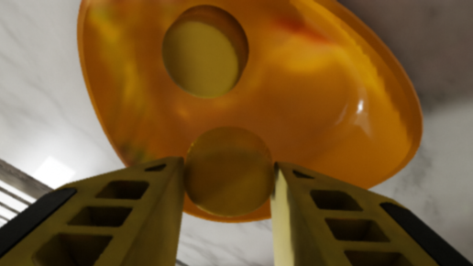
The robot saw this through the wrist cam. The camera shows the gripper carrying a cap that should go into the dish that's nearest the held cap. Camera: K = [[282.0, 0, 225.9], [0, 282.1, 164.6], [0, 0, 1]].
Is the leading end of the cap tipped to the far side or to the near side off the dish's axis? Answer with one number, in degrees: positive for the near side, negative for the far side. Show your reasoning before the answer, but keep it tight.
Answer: Leading end at (229, 164)
10 mm back along its center line: (228, 182)
If it were straight, that would be at (222, 185)
The difference has a component of 4.3 px to the near side
At about 1.97 px/mm, that's 4.3 / 1.97 = 2.2 mm
Its rear end leans asin(2.2 / 10) = 13° that way, so its leading end points to the far side
Answer: -13
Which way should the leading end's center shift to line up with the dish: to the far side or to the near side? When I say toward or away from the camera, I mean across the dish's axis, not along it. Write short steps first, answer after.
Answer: Leading end at (229, 164), dish at (231, 135)
Gap along the axis ≈ 6.0 mm
Pushed straight in, it lands at (232, 153)
Its miss has a component of 16.8 px to the far side
Scale that way ≈ 2.08 px/mm
Offset = 16.8 / 2.08 = 8.1 mm
Answer: Near side
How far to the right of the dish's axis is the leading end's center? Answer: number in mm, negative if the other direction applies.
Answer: +2.3
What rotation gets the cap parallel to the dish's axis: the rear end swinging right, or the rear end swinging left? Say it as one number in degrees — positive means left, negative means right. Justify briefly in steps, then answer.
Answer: Leading end at (229, 164)
10 mm back along its center line: (228, 182)
If it were straight, that would be at (222, 185)
The difference has a component of 4.4 px right
At about 3.07 px/mm, that's 4.4 / 3.07 = 1.4 mm
Its rear end leans asin(1.4 / 10) = 8° that way, so its leading end points left
Answer: +8
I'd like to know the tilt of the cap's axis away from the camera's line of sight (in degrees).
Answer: 35 deg
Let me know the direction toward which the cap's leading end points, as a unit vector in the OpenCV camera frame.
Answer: [0.03, -0.57, 0.82]
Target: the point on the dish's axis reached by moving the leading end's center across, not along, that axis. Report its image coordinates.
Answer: (227, 146)
